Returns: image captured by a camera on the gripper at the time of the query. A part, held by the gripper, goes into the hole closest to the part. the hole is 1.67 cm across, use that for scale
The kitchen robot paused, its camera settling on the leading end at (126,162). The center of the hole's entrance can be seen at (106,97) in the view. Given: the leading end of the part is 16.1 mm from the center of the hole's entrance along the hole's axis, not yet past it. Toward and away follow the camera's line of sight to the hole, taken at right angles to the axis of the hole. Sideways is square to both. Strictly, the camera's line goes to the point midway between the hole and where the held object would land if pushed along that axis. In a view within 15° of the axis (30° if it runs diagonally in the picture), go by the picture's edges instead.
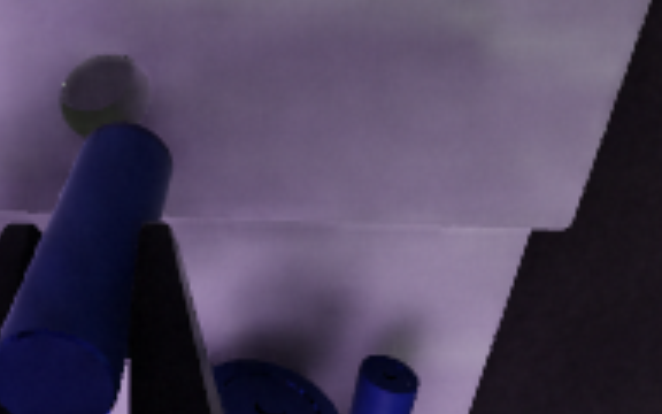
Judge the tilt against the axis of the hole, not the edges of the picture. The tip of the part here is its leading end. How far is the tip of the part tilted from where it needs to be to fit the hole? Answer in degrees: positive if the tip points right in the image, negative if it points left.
+24°

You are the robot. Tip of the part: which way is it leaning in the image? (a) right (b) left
a

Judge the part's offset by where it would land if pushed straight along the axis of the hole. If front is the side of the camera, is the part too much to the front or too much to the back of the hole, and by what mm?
Too much to the back, 4.6 mm.

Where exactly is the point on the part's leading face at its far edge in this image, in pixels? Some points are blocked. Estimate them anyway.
(145,200)

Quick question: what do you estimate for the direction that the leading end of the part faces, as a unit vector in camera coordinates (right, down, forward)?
[0.12, -0.41, 0.91]

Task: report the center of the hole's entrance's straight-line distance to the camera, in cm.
16.2 cm

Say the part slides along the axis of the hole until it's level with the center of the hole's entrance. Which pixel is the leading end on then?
(105,123)
